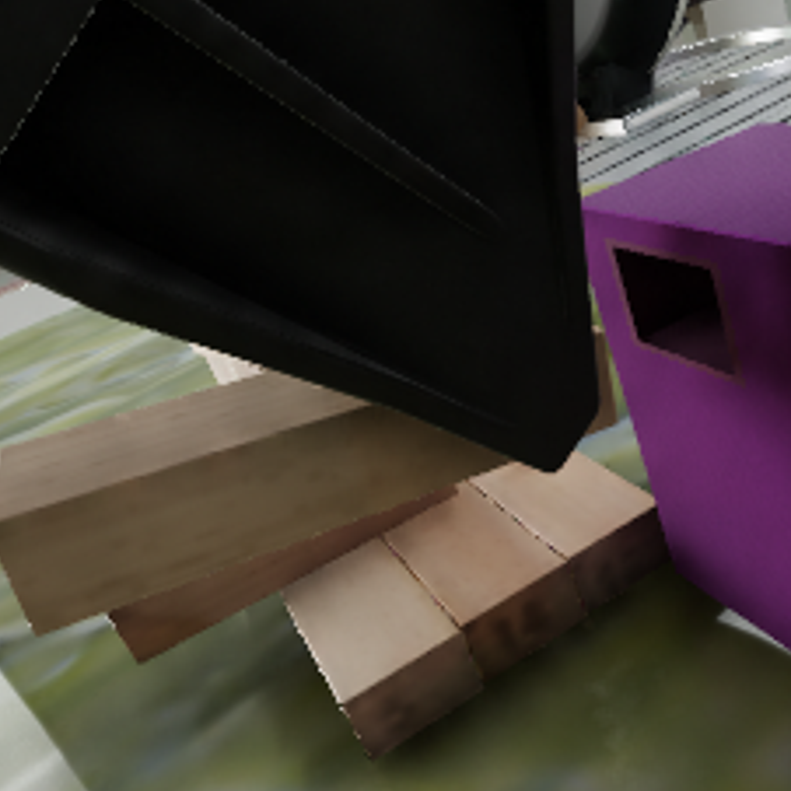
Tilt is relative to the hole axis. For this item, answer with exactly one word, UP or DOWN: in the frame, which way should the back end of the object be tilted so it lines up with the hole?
DOWN
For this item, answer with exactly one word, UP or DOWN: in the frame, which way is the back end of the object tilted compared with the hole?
UP
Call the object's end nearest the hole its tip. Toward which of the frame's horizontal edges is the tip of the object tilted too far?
Toward the bottom edge
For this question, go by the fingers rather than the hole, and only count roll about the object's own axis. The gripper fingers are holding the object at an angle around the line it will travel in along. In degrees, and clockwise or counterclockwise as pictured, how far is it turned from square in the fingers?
5 degrees, counterclockwise
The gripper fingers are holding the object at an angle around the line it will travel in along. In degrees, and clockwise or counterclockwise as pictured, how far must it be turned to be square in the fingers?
5 degrees, clockwise
